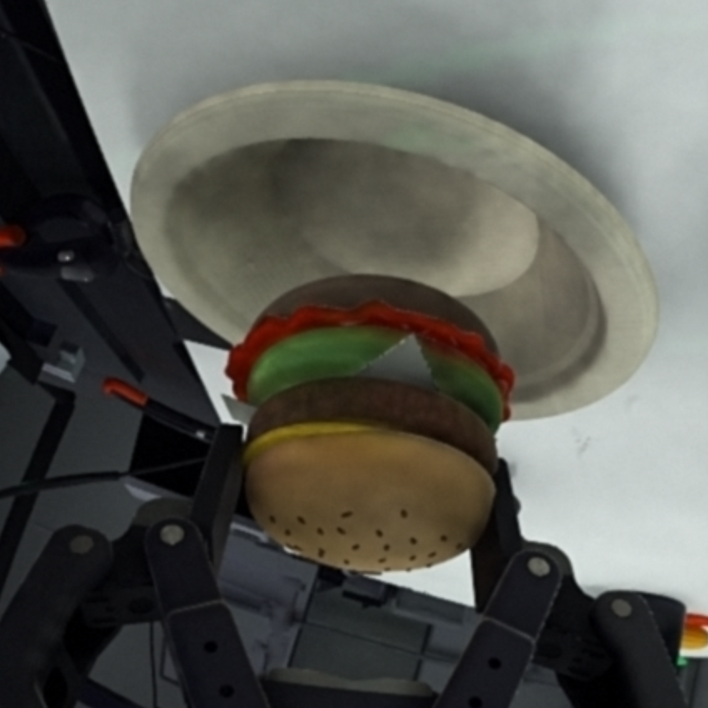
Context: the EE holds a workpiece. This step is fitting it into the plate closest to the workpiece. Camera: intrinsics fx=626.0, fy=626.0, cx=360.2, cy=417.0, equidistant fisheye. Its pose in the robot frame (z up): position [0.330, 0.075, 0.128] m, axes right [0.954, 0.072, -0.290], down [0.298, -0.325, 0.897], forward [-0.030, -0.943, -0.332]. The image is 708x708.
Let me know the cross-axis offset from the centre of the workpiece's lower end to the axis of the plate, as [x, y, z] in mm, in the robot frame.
[-2.1, 8.2, 0.0]

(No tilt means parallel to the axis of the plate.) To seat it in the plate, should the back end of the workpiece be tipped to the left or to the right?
left

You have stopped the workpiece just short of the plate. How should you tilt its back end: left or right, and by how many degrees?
Left, 9°

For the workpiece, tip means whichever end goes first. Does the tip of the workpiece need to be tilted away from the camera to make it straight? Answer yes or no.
no

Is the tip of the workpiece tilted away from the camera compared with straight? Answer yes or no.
yes

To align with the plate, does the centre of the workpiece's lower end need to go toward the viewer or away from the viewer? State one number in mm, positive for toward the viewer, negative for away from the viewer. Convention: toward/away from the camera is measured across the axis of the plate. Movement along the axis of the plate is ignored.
+8.1

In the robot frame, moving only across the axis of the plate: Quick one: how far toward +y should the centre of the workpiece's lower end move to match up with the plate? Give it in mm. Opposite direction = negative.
+8.2

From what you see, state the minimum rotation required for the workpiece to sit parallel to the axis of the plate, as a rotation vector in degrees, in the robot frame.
[11, -10, 0]

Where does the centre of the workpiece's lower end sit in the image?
(374, 352)

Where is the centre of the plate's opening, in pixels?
(380, 305)

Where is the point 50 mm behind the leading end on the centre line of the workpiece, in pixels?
(356, 508)

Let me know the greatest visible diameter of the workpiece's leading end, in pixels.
237 px

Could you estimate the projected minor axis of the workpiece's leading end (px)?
142 px

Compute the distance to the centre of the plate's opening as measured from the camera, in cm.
18.5 cm

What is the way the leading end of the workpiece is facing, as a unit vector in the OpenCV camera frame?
[0.10, -0.86, 0.50]

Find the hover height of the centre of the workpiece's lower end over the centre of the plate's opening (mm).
11.5 mm

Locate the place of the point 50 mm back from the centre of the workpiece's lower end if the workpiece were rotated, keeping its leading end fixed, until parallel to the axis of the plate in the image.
(322, 510)

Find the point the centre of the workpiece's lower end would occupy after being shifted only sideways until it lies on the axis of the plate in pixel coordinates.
(369, 338)

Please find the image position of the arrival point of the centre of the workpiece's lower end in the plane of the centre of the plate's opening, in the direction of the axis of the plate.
(384, 320)
